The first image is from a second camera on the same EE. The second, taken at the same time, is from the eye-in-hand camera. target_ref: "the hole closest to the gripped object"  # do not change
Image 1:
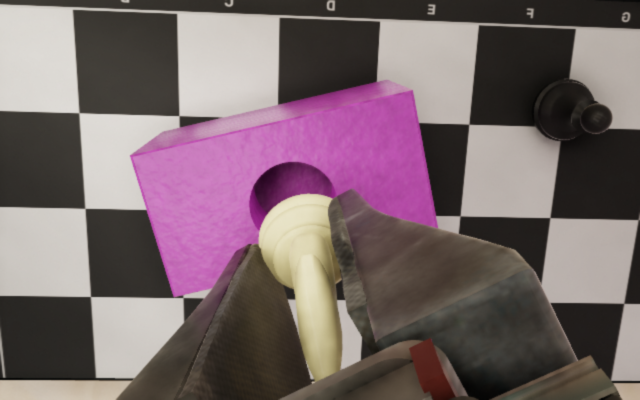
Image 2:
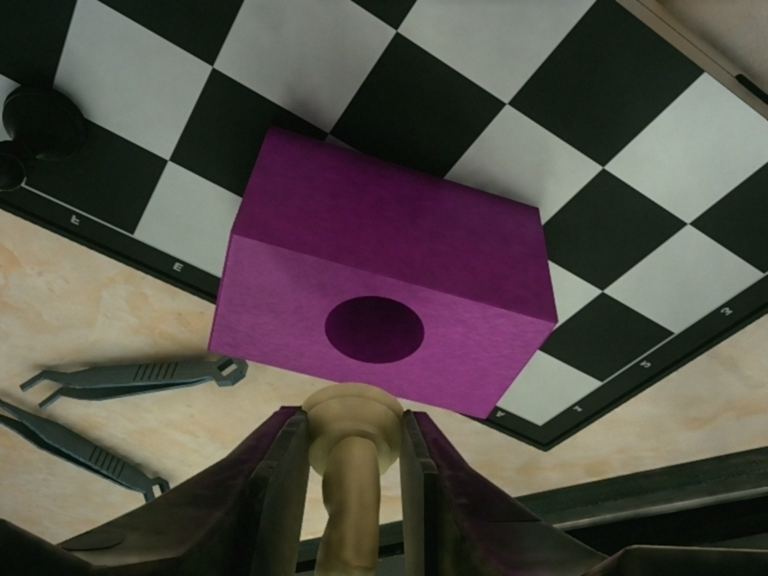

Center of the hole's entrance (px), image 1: [293, 205]
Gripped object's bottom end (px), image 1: [308, 238]
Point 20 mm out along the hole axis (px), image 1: [294, 224]
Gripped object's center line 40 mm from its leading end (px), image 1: [319, 335]
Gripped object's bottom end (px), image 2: [352, 421]
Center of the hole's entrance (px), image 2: [374, 331]
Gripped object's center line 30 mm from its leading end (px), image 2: [346, 537]
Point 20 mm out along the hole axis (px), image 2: [368, 393]
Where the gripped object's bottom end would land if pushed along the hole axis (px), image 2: [363, 325]
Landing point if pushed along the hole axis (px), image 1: [305, 206]
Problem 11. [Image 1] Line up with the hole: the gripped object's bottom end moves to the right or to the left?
Left
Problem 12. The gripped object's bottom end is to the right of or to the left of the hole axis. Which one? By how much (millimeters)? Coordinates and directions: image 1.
Right, 3.6 mm
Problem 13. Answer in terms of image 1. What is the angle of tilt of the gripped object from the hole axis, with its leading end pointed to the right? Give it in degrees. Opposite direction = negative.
-0.7
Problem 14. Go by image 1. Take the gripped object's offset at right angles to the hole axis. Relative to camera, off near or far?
Far
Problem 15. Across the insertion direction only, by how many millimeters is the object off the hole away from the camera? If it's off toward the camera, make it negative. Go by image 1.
+0.8 mm
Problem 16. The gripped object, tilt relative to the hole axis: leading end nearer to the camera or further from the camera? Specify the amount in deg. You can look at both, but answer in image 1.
Nearer, 10.0 deg
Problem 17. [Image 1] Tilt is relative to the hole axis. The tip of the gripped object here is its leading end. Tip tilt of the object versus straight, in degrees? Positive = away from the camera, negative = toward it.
-10.0°
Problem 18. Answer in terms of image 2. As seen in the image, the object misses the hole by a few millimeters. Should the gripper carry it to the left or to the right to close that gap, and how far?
To the right, 3.0 mm
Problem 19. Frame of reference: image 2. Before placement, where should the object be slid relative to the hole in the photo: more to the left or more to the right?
It should be slid more to the right.
